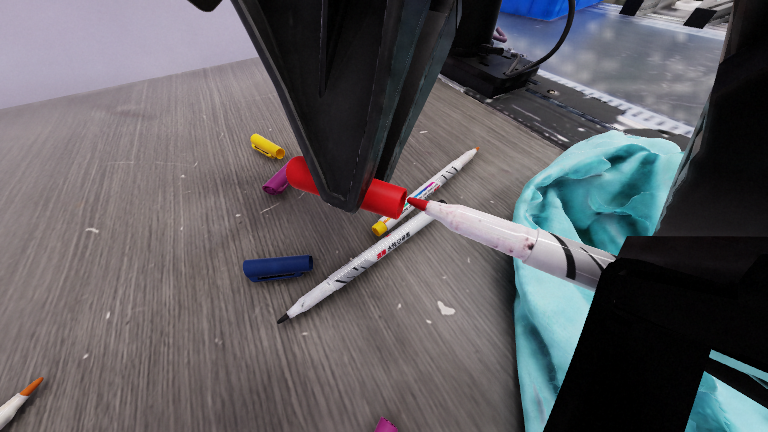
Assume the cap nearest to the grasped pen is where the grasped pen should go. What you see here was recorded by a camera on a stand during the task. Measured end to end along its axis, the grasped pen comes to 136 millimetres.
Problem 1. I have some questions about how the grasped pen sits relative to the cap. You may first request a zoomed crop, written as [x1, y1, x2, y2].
[370, 130, 490, 250]
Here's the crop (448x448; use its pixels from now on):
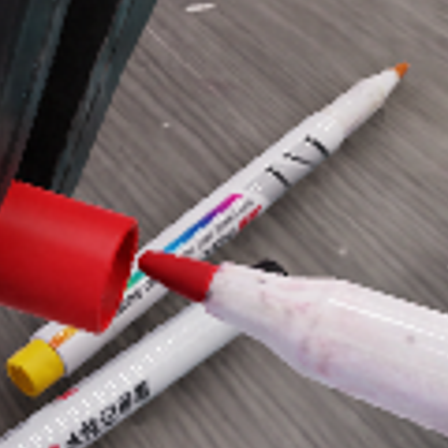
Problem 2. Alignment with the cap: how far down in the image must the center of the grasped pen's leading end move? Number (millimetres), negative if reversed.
2.2
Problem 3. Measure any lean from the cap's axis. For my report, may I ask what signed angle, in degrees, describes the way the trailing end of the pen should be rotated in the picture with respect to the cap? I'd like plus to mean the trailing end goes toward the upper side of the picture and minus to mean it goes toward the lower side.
+4°
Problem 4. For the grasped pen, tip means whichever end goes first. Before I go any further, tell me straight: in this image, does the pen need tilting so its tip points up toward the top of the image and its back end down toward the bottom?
No
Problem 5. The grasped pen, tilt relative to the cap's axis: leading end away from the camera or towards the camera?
away
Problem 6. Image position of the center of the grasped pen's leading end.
x=138, y=258
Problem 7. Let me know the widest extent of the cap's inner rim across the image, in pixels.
104
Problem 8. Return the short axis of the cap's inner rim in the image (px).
19
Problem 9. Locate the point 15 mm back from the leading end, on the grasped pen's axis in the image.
x=307, y=322
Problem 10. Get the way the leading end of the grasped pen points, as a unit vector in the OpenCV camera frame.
[-0.86, -0.36, 0.37]
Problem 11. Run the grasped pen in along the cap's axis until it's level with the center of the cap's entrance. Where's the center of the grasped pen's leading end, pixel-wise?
x=123, y=253
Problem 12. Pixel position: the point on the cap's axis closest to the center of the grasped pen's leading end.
x=133, y=283
